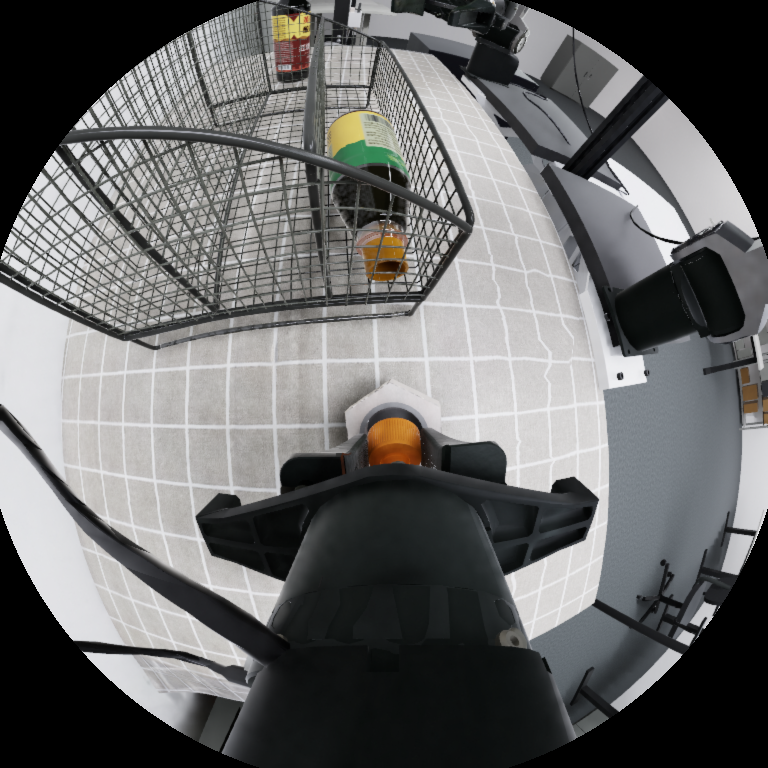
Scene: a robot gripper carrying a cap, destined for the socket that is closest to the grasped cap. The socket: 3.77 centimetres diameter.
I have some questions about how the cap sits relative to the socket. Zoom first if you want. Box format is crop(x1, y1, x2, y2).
crop(320, 360, 440, 480)
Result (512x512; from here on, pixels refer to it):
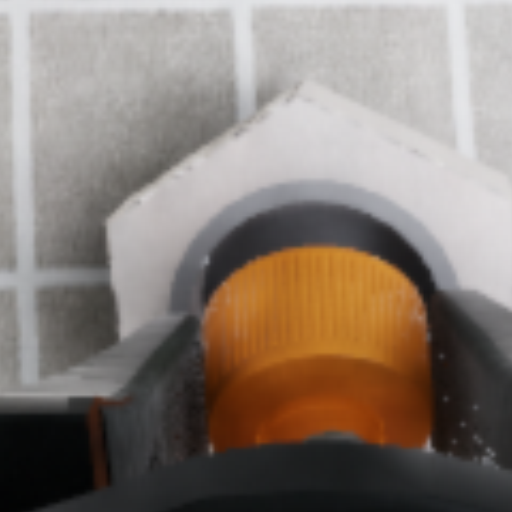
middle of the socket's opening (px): (315, 325)
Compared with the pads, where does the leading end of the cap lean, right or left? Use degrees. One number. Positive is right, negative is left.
-1
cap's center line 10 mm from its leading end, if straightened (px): (308, 355)
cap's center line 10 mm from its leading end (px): (318, 380)
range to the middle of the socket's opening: 17.6 cm
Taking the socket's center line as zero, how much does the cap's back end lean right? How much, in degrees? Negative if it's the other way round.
+12
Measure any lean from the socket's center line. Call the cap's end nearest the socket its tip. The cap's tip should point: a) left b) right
b
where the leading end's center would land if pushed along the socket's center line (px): (318, 314)
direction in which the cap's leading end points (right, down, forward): [-0.02, -0.53, 0.85]
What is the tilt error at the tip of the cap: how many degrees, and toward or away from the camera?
21° toward the camera
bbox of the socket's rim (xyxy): [189, 201, 443, 441]
